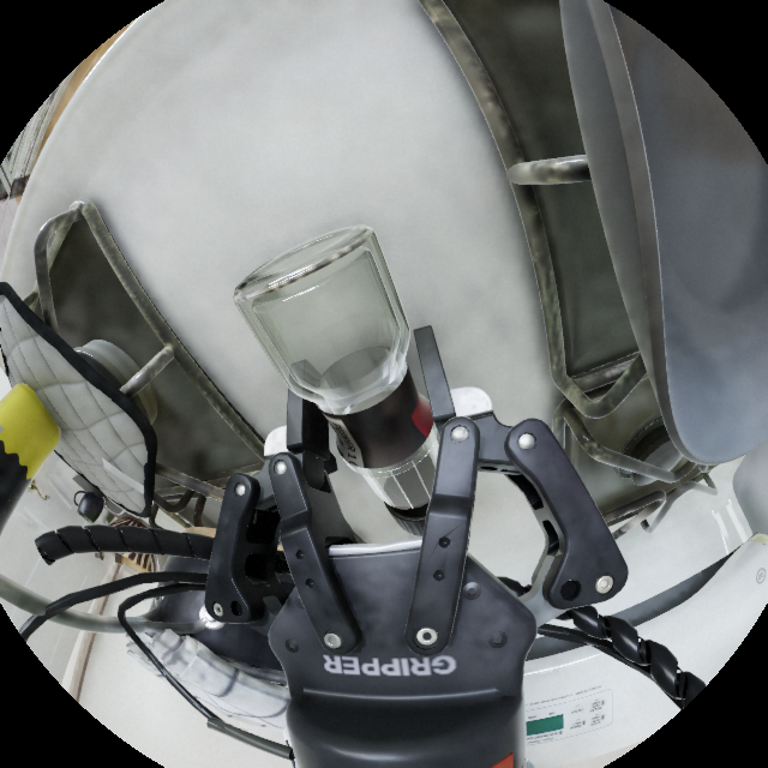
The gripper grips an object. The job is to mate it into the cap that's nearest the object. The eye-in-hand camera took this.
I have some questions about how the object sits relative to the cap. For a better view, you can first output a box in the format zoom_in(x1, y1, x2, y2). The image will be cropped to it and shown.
zoom_in(220, 170, 610, 560)
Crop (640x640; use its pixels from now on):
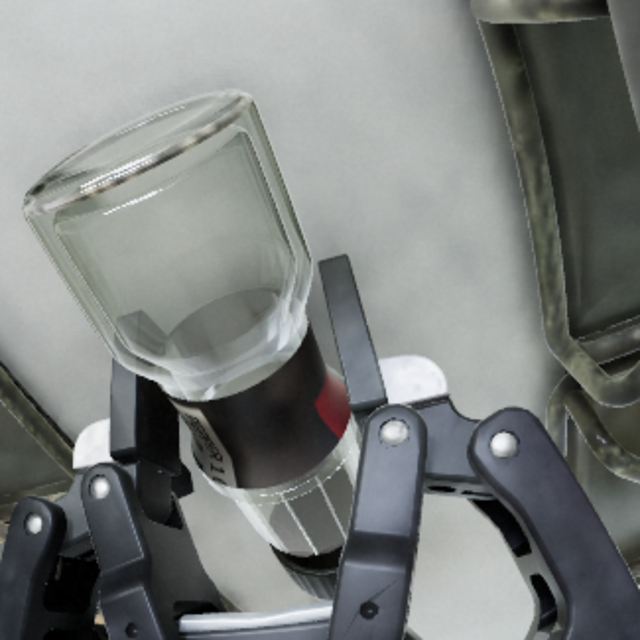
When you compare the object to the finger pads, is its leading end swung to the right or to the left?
right
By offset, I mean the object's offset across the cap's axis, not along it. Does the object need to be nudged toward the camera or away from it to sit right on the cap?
Away from it
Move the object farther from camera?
Yes
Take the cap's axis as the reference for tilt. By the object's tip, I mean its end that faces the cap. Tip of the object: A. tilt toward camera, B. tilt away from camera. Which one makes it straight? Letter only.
A
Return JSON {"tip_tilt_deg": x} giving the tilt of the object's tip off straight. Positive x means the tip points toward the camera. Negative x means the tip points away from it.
{"tip_tilt_deg": -3}
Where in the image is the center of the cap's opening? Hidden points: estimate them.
(328, 517)
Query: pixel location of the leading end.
(313, 504)
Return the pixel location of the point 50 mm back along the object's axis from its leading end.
(257, 396)
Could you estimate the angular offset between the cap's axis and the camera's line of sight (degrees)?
36 degrees
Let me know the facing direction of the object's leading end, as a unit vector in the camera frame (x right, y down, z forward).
[0.33, 0.73, 0.60]
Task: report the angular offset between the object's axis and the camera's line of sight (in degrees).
35 degrees
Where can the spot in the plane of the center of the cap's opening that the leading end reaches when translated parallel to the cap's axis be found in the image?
(323, 525)
